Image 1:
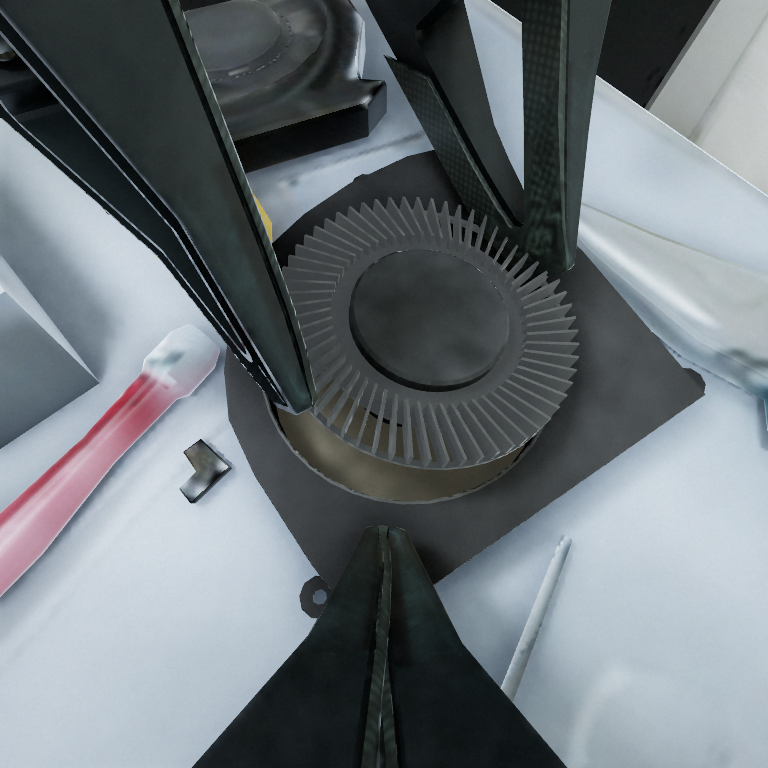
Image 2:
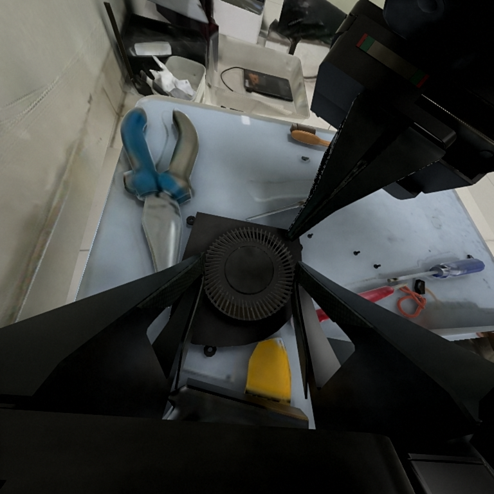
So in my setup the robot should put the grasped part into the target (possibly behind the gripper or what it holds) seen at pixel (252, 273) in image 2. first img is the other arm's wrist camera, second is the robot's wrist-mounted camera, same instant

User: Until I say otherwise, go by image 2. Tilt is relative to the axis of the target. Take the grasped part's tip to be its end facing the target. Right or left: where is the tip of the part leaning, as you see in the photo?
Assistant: right

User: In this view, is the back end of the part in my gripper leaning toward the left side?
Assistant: Yes

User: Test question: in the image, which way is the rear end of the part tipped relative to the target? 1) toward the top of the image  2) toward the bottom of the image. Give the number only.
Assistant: 1

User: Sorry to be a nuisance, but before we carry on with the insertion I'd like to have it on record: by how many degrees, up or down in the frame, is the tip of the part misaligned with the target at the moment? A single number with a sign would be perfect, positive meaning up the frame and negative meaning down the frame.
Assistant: -2.1°

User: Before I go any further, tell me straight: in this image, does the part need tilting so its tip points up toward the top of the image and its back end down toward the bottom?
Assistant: Yes

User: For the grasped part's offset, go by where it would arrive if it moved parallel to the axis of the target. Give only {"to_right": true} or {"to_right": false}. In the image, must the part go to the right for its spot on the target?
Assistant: {"to_right": true}

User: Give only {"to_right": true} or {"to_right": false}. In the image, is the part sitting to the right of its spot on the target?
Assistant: {"to_right": false}
